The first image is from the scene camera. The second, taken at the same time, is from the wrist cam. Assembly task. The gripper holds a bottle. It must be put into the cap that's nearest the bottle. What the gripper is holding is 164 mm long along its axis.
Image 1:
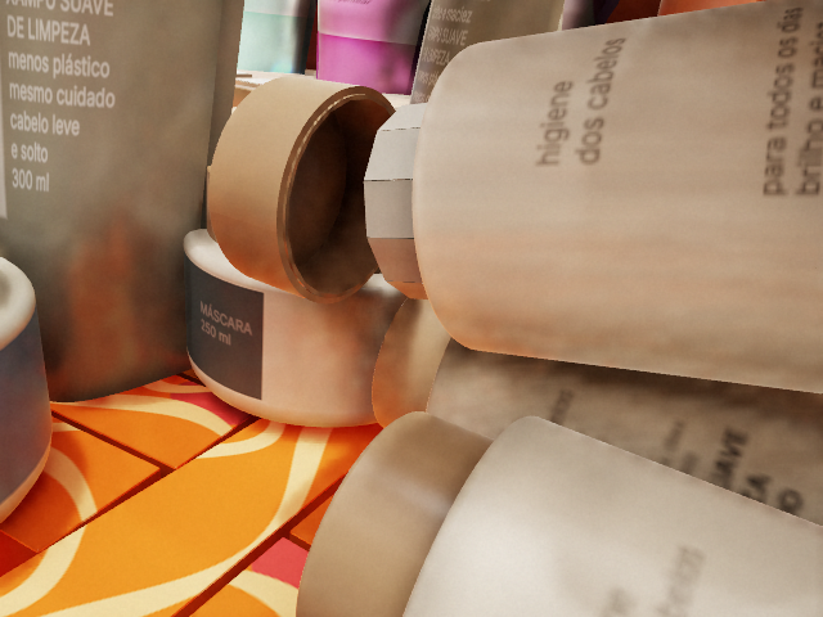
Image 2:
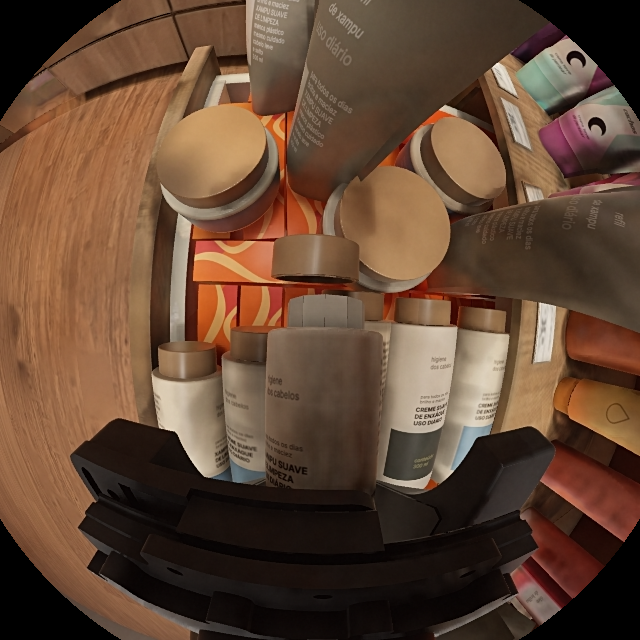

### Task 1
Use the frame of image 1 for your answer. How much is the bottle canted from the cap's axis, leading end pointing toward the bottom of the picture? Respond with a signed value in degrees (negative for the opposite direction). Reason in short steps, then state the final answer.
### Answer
Leading end at (418, 203)
50 mm back along its center line: (672, 201)
If it were straight, that would be at (663, 264)
The difference has a component of 62.2 px toward the top of the picture
At about 5.95 px/mm, that's 62.2 / 5.95 = 10.5 mm
Its rear end leans asin(10.5 / 50) = 12° that way, so its leading end points toward the bottom of the picture
=> 12
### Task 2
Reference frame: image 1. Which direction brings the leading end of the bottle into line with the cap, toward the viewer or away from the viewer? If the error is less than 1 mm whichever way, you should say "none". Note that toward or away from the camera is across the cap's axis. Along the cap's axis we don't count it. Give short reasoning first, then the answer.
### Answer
Image 1: leading end at (418, 203), cap at (353, 200)
Image 2: leading end at (326, 304), cap at (315, 280)
Let g be the gap along the axis, d the offset away from image 1's camera, and s the offset downward in image 1
s ≈ -2.8 mm
In image 1 it looks 13.3 mm out along the axis: 0.83 g + 0.55 d + 0.01 s = 13.3
In image 2 it looks 6.4 mm across the axis (right is positive): 0.93 d - 0.37 s = 6.4
Solving: g = 12.2 mm, d = 5.8 mm
=> toward
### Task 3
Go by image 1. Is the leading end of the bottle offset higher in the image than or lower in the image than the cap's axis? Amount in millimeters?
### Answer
higher, 2.8 mm
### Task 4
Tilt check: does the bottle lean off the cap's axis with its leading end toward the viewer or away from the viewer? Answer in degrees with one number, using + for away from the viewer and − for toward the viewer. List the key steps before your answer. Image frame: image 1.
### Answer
If it were straight, the bottle would be seen about 62° from end-on
It's seen about 59° from end-on
Its rear end leans 62 - 59 = 3° toward the viewer, so its leading end points away from the viewer
=> 3
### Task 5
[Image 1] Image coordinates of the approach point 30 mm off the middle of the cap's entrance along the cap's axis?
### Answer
(482, 234)
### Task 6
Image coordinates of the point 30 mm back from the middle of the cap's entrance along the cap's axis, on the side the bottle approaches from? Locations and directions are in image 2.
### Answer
(312, 337)
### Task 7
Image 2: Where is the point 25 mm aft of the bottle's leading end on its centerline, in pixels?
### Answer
(324, 352)
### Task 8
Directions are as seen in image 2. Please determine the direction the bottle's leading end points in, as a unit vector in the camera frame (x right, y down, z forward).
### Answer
[0.03, -0.99, 0.16]
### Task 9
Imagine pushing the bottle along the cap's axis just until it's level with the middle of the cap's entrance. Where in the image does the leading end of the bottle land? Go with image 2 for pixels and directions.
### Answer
(327, 280)
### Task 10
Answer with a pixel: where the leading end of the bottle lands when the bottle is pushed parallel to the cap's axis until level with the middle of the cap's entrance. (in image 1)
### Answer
(370, 191)
